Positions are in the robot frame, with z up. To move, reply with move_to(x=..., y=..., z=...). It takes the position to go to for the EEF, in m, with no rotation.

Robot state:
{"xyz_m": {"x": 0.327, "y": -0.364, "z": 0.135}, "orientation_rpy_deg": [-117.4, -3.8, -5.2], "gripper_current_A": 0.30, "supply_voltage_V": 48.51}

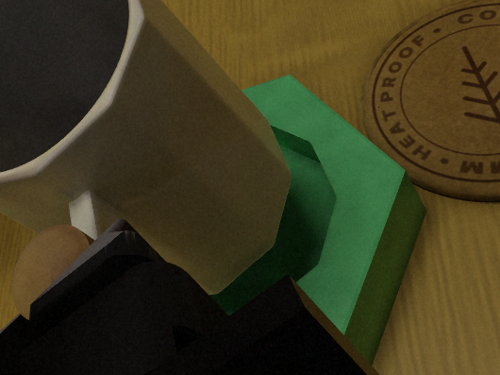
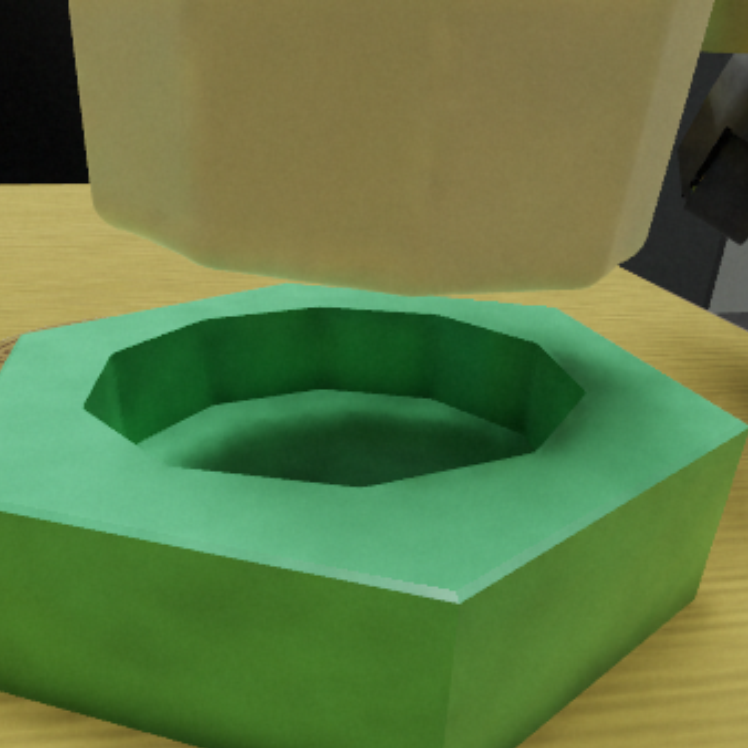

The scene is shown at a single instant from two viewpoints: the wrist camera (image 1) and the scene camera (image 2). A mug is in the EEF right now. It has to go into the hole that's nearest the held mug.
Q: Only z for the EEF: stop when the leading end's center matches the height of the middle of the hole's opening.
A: move_to(x=0.327, y=-0.364, z=0.110)
